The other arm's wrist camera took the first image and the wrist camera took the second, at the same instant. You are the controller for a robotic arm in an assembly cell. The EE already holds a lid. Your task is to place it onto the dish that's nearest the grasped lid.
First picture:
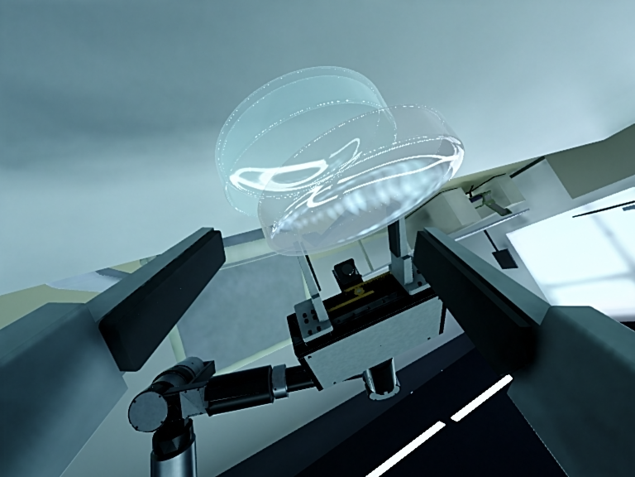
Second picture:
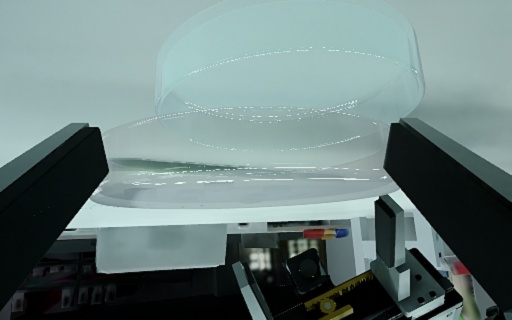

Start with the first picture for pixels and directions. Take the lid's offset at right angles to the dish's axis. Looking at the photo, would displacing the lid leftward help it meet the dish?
Yes
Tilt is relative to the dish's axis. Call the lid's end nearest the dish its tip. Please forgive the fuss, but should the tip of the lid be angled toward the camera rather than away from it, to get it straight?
Yes
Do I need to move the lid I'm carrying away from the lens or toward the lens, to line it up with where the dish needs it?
I need to move it toward the lens.
